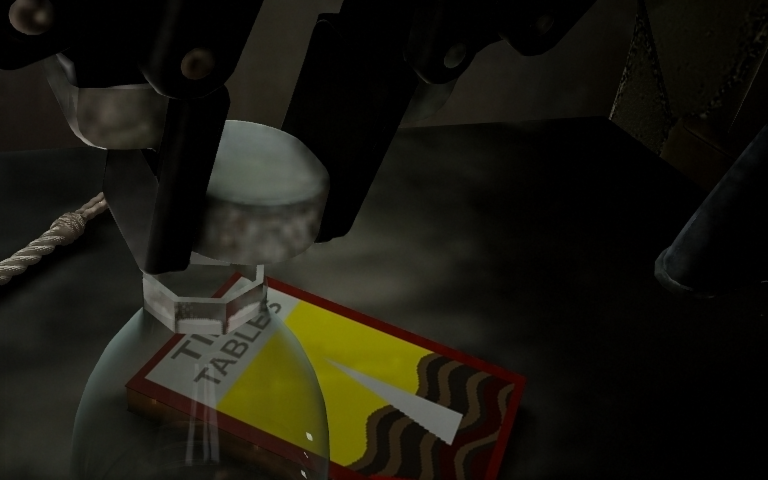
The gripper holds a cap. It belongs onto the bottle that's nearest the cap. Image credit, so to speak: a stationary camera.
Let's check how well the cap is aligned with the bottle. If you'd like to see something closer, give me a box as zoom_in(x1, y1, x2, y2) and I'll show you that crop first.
zoom_in(70, 70, 400, 400)
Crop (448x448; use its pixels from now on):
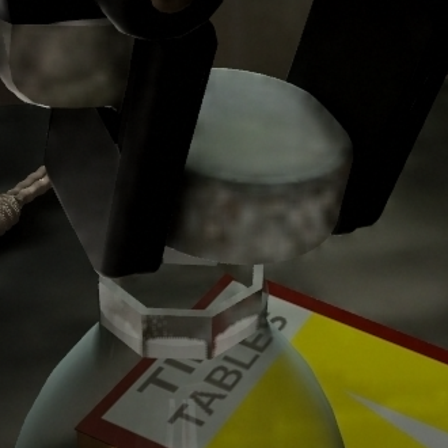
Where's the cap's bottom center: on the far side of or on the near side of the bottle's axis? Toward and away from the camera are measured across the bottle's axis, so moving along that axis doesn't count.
Near side
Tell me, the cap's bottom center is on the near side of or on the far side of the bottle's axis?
Near side
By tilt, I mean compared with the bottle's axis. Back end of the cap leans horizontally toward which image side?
Right
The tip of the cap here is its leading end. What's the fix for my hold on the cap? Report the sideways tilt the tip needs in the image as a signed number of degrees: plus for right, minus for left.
6°
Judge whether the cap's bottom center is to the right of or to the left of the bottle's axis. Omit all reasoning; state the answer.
Right
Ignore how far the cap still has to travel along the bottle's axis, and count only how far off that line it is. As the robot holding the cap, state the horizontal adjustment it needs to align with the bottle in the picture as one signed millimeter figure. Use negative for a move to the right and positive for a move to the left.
+5.9 mm
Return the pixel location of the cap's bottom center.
(230, 195)
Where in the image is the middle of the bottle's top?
(185, 263)
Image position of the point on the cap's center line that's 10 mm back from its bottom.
(241, 133)
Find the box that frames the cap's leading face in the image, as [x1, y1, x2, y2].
[116, 135, 338, 266]
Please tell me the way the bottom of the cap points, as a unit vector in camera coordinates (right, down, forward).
[-0.26, 0.78, 0.57]
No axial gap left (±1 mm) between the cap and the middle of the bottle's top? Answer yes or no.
No
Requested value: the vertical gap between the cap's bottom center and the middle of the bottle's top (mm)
16.2
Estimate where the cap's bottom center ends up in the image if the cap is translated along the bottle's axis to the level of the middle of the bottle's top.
(225, 287)
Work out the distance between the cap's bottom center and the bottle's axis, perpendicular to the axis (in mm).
8.0
